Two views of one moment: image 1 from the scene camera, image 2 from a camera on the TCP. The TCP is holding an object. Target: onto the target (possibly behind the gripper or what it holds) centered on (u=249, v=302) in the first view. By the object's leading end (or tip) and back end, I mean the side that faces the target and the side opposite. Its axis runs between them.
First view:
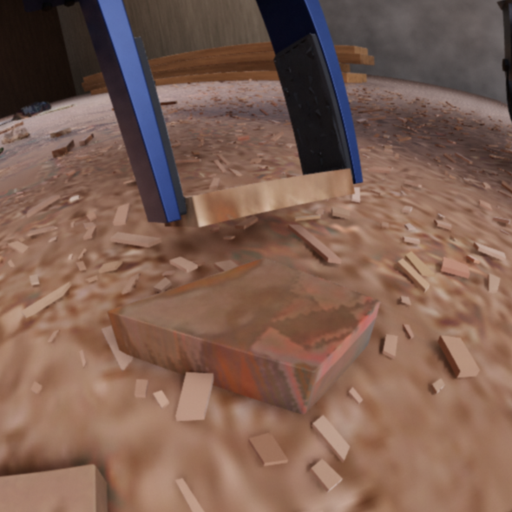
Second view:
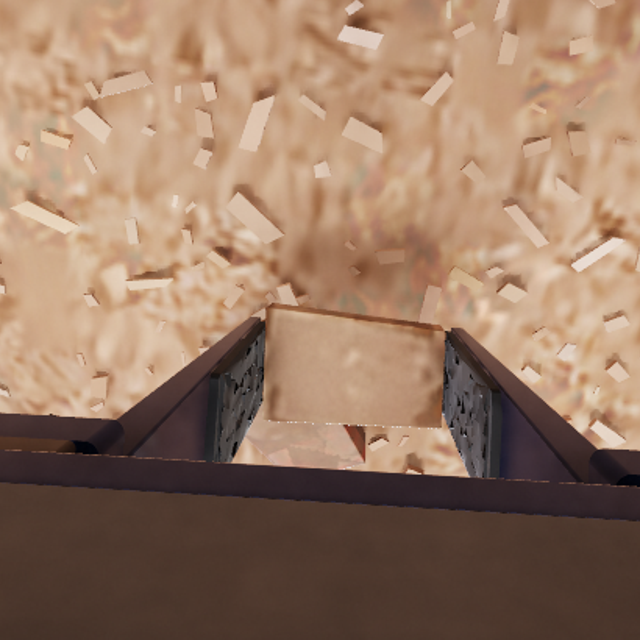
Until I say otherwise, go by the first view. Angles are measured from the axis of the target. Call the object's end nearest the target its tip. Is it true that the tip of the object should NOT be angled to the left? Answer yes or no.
no

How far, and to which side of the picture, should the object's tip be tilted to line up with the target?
10° to the left

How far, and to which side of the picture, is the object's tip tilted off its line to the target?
10° to the right

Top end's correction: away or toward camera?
toward

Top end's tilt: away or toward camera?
away

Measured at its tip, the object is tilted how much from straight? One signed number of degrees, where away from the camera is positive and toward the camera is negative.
-19°

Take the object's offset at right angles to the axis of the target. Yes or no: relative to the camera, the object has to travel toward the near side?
Yes

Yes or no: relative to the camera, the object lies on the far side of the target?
Yes

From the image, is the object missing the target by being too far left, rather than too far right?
No

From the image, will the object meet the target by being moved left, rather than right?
Yes
